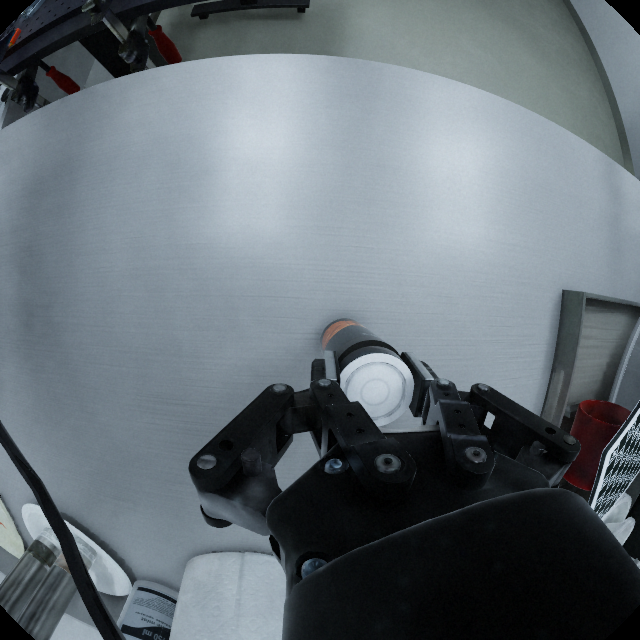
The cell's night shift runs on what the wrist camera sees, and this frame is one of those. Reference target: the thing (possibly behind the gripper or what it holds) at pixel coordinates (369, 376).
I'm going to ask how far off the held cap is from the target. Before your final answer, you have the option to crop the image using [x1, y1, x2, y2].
[290, 300, 450, 460]
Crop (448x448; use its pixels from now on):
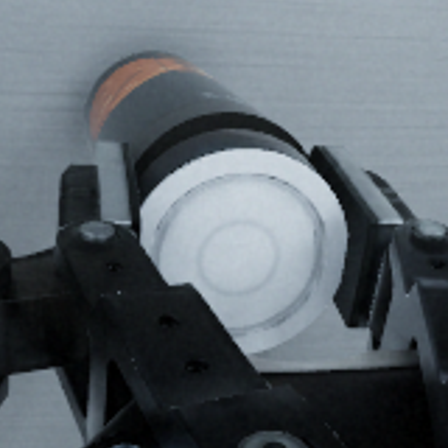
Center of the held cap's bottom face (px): (227,231)
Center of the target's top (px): (222,214)
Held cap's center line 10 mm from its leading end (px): (236,252)
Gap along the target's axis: 3 mm
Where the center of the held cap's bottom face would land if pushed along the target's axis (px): (223,225)
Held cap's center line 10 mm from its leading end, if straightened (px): (240,250)
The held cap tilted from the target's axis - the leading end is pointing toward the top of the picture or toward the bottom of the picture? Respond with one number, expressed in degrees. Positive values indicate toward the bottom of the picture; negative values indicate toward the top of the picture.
-2
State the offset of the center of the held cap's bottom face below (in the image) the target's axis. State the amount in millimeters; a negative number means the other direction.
2
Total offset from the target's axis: 2 mm
